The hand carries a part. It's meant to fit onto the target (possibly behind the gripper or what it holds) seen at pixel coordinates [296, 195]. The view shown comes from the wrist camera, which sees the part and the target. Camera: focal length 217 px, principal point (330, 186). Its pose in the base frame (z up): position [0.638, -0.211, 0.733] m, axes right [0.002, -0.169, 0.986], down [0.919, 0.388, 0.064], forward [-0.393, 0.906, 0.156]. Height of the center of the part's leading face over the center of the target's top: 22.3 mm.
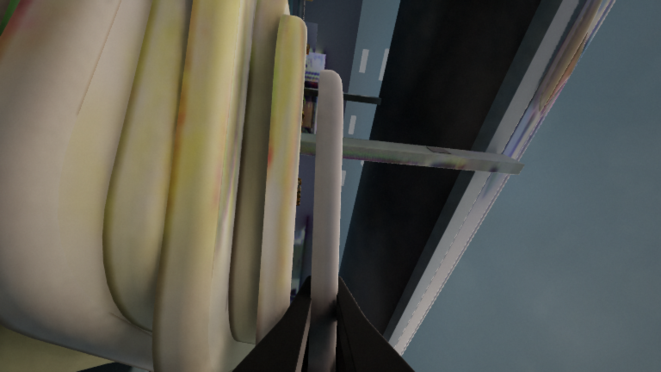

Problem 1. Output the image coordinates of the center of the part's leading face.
(319, 217)
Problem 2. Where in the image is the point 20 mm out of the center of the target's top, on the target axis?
(318, 196)
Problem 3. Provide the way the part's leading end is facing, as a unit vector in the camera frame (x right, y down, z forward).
[-1.00, -0.03, -0.03]
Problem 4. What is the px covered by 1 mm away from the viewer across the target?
0.1
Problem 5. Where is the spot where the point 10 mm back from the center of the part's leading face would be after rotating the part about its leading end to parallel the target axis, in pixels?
(329, 218)
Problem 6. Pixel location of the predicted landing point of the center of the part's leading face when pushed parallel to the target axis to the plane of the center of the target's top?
(294, 216)
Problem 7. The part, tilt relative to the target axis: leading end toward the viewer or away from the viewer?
Away
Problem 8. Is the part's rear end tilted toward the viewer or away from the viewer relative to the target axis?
Toward
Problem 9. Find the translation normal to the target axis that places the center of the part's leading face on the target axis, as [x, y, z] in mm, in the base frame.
[-16.1, -11.5, 0.0]
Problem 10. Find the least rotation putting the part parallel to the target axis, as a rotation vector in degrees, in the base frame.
[-7, -1, 0]
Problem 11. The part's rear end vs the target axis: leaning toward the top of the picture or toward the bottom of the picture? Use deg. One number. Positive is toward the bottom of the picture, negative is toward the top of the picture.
-1.0
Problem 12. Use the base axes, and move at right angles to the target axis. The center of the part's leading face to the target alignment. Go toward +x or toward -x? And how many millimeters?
-x, 16.1 mm
